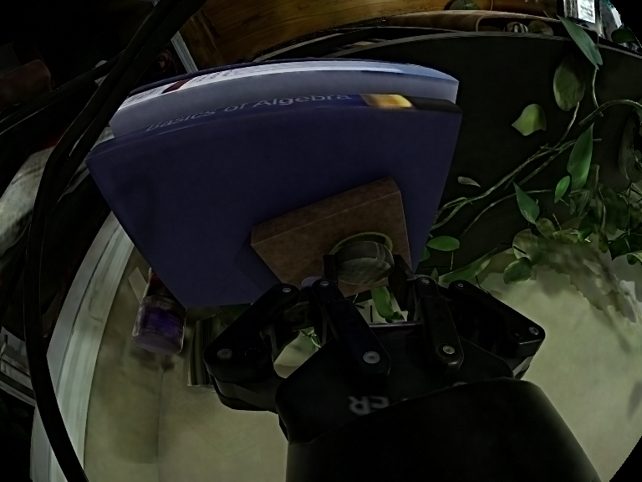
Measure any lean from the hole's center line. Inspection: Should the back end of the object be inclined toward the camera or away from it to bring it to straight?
The back end should be inclined 4° toward the camera.

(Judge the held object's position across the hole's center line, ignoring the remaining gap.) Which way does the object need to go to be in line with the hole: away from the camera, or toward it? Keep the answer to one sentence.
It needs to go away from the camera.

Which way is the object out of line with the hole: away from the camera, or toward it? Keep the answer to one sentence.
It is out of line toward the camera.

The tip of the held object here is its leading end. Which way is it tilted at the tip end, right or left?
right

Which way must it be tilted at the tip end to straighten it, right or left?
left

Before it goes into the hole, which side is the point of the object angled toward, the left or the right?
It's angled toward the right.
